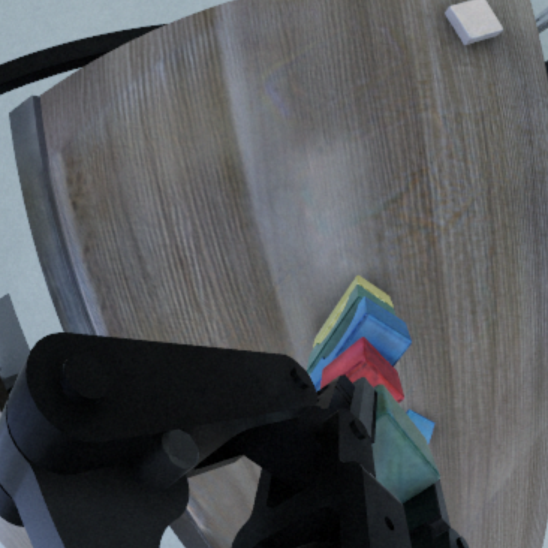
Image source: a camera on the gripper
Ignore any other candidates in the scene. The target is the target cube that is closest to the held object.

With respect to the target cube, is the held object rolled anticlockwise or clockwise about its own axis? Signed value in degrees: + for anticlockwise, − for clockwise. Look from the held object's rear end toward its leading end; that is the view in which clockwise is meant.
-5
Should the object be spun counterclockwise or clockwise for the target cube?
Counterclockwise
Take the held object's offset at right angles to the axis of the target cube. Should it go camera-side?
No.
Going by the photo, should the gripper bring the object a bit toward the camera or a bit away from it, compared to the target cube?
A bit away from the camera, 8.4 mm.
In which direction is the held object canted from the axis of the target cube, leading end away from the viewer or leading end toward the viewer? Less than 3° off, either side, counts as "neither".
Away
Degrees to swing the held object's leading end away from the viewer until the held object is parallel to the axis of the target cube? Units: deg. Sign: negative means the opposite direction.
-11
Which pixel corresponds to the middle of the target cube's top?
[362, 398]
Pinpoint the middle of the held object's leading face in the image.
[371, 434]
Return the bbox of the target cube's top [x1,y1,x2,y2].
[318, 359, 405, 434]
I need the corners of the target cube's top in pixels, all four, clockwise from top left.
[318, 397], [365, 359], [405, 399], [359, 434]
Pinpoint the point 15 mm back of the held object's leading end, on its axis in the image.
[373, 453]
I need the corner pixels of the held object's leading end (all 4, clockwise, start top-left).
[313, 428], [381, 380], [427, 439], [362, 483]
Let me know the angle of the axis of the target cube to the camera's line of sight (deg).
31
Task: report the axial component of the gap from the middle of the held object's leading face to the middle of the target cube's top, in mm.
40.7
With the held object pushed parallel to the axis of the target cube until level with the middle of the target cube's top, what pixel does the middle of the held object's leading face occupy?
[365, 382]
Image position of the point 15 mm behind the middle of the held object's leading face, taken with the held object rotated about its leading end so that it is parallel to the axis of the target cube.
[374, 460]
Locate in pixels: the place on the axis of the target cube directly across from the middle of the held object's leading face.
[367, 453]
